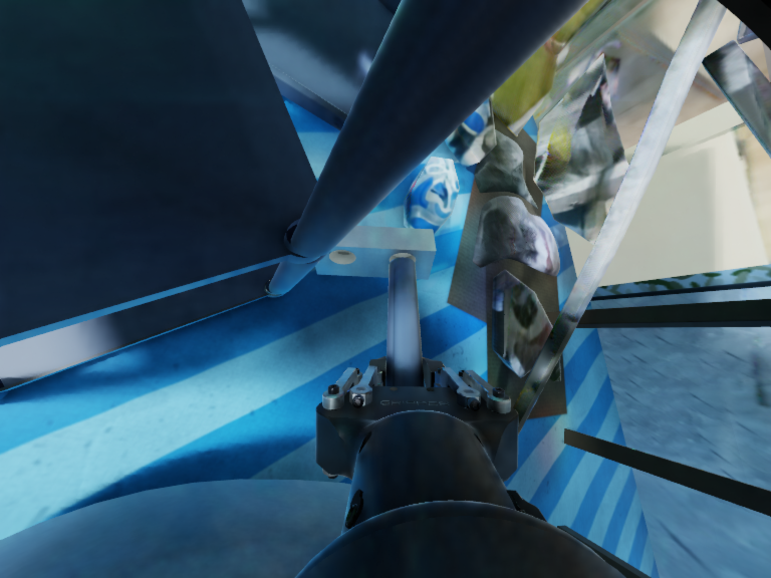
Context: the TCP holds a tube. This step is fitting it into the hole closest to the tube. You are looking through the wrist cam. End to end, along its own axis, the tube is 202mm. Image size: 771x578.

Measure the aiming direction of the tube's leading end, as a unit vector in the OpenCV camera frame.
[0.03, -0.72, 0.70]

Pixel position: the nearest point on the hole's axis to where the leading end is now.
x=402, y=264

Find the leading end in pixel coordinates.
x=402, y=264

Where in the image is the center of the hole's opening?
x=402, y=260

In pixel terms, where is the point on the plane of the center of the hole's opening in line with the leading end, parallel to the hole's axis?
x=401, y=260

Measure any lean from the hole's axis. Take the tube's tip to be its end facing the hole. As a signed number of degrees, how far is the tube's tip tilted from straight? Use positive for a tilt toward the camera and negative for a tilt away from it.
-5°

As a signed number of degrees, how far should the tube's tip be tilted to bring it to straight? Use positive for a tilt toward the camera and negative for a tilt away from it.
+5°
